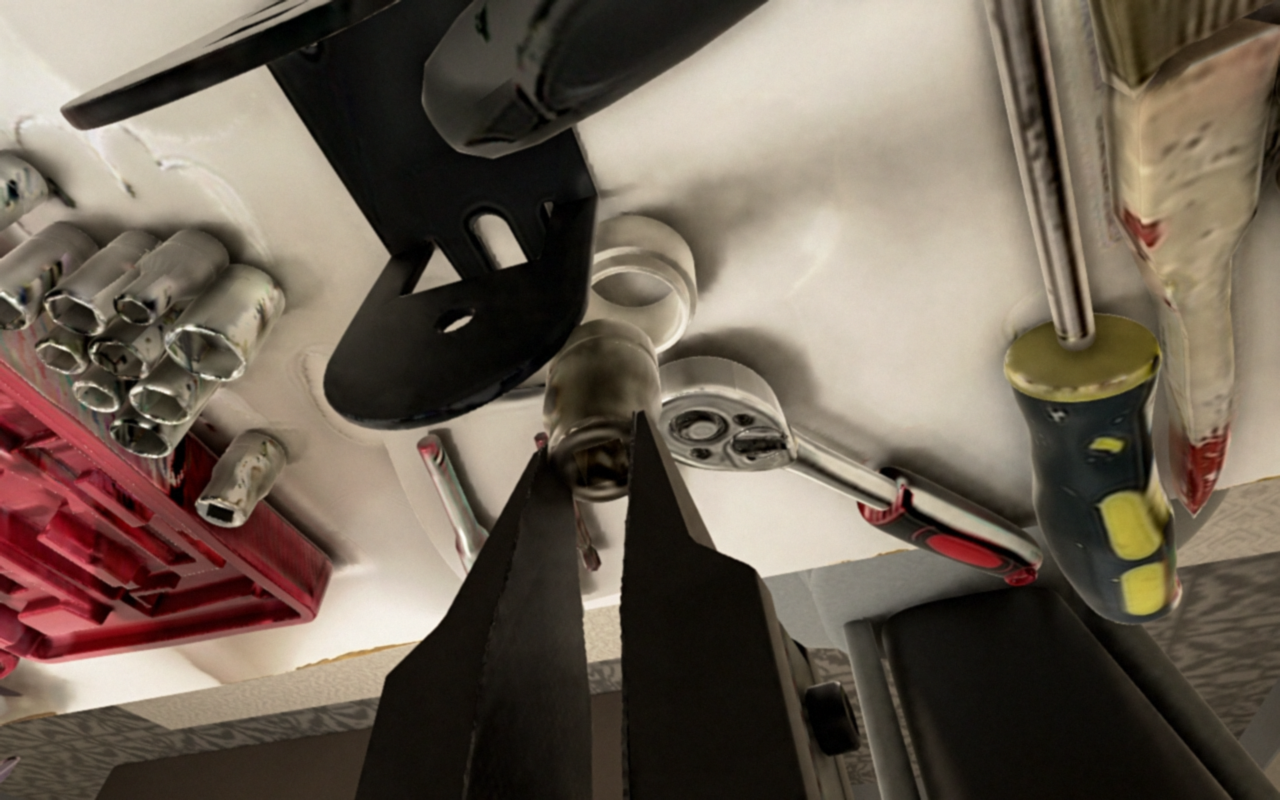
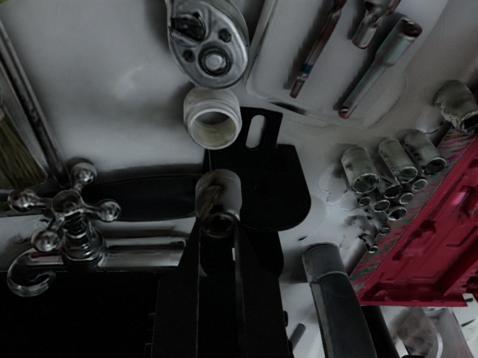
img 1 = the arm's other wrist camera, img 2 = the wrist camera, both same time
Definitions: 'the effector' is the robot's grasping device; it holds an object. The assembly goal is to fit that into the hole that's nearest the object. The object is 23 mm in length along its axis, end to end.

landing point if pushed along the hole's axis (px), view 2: [213, 146]
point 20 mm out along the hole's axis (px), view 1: [630, 376]
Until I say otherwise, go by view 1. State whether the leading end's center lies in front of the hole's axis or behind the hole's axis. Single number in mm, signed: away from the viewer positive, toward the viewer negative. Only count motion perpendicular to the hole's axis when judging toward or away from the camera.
-8.3
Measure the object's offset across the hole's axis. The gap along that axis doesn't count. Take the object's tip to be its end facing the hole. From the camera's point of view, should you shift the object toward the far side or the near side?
The far side
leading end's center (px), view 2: [217, 185]
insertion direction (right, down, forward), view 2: [-0.12, -0.67, 0.73]
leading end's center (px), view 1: [603, 367]
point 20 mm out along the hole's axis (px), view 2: [216, 157]
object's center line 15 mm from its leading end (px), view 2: [218, 209]
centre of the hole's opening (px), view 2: [213, 130]
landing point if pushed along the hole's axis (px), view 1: [609, 278]
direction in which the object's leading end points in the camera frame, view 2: [-0.05, -0.65, 0.76]
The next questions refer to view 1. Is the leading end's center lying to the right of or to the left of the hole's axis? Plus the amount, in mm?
4.8 mm left
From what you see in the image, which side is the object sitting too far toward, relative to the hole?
The left
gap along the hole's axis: 27.6 mm
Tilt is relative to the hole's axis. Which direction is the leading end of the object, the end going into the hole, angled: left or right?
left
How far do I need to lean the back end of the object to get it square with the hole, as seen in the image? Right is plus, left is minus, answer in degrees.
-4°
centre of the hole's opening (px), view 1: [631, 314]
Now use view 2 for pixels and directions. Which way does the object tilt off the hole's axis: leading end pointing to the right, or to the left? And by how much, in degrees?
4° right
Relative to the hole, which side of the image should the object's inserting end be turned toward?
Left
